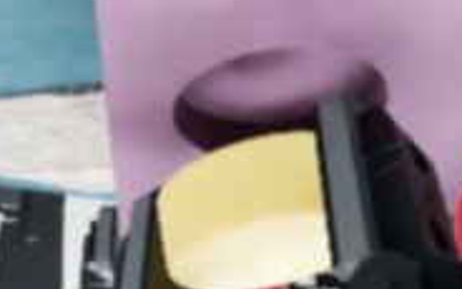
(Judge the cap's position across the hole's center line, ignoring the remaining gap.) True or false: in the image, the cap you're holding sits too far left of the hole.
True
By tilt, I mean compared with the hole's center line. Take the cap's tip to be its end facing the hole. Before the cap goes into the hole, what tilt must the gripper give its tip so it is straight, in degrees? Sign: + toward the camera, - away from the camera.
-4°
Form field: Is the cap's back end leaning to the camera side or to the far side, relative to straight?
The back end leans 4° to the far side.
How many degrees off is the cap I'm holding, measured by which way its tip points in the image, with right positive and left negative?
-8°
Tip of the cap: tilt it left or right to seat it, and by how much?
Right by 8°
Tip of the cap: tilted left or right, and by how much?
Left by 8°
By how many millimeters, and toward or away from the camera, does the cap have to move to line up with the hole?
2.4 mm toward the camera.
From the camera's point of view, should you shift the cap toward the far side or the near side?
The near side
